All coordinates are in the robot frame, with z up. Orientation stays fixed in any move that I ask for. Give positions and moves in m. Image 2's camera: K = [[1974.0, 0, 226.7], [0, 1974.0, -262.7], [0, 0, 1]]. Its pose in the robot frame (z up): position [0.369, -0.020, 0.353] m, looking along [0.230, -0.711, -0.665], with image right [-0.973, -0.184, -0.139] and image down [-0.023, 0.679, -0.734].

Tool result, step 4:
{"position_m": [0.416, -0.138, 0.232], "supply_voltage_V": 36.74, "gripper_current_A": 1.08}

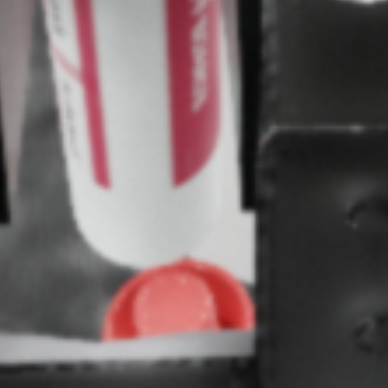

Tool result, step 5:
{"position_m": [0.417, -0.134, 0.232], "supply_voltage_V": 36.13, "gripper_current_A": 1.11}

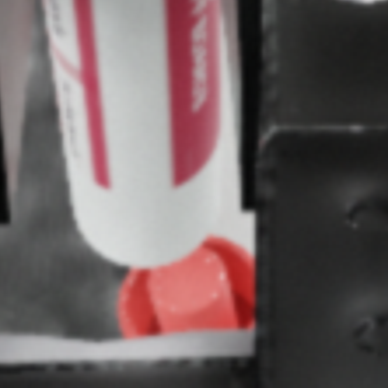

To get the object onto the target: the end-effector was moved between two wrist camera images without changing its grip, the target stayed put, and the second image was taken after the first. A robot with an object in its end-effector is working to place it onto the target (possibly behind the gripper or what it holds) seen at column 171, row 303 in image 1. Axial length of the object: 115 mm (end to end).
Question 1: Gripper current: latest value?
1.11 A

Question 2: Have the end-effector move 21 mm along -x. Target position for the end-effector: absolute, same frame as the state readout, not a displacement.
[0.396, -0.134, 0.232]

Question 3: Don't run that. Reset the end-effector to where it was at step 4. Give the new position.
[0.416, -0.138, 0.232]
